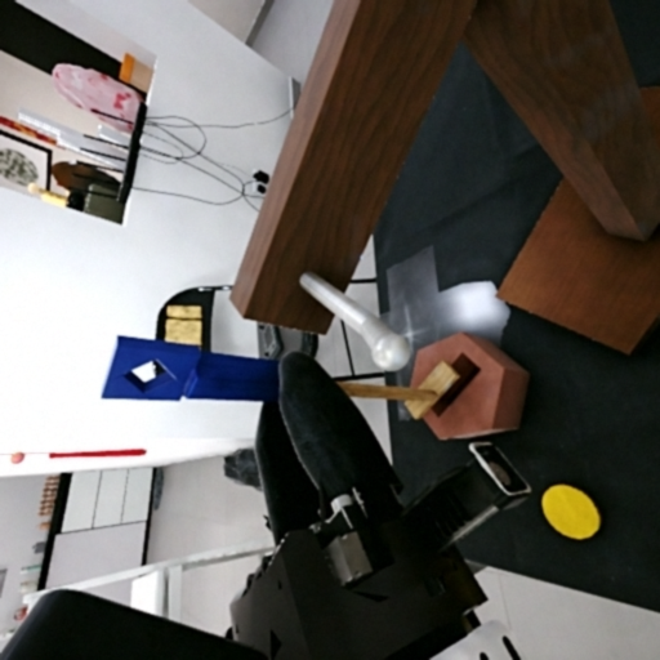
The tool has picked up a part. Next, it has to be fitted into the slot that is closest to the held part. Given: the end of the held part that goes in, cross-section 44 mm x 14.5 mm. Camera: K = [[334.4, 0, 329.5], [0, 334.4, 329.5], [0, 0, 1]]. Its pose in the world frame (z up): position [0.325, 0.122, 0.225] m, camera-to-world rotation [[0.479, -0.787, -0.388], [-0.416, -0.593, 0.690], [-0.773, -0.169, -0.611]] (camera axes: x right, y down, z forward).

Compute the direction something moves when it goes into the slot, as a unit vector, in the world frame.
[0.00, 0.00, -1.00]
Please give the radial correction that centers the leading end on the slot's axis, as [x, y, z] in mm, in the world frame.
[5.0, 2.1, 0.0]
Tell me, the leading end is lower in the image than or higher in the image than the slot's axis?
lower
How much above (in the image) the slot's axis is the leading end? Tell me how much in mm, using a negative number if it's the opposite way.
-5.2
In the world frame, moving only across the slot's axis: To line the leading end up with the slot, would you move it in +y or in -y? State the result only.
+y
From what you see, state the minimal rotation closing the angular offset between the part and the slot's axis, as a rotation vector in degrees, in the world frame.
[0, 0, 0]
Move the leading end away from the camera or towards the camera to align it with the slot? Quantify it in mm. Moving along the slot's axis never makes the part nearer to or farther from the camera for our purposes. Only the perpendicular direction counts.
1.5 mm towards
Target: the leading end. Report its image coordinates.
(432, 390)
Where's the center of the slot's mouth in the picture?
(450, 385)
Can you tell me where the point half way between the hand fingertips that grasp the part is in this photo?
(278, 377)
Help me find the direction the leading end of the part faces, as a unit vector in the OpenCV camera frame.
[0.77, 0.16, 0.61]
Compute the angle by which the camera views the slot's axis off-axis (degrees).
31
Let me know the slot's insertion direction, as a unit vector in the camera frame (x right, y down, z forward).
[0.77, 0.17, 0.61]
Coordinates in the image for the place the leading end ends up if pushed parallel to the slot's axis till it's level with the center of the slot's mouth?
(448, 392)
